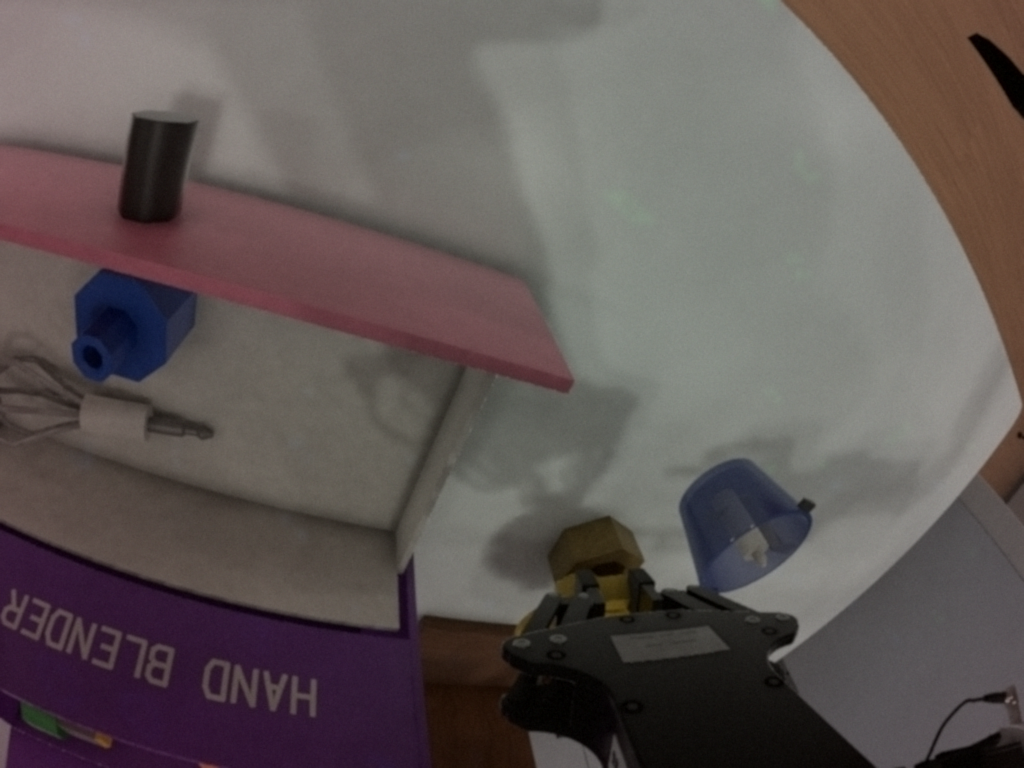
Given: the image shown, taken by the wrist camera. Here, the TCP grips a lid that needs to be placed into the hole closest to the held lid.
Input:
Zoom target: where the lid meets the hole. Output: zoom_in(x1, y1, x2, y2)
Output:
zoom_in(510, 480, 700, 670)
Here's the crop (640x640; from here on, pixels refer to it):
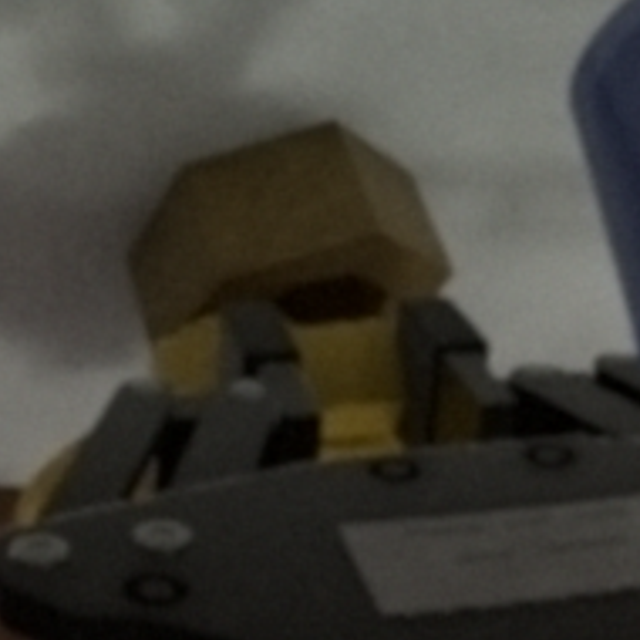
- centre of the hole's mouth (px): x=307, y=323
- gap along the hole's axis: 2.9 mm
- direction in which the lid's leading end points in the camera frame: [-0.10, -0.54, 0.84]
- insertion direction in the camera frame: [-0.17, -0.56, 0.81]
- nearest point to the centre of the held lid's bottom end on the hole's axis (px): x=313, y=338
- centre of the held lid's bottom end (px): x=226, y=356
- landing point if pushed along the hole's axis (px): x=221, y=340
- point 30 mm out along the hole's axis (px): x=365, y=487
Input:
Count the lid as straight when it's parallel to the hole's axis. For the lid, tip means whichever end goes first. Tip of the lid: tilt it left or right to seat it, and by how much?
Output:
Left by 4°
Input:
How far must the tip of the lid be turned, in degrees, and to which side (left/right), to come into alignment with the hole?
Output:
4 degrees, left
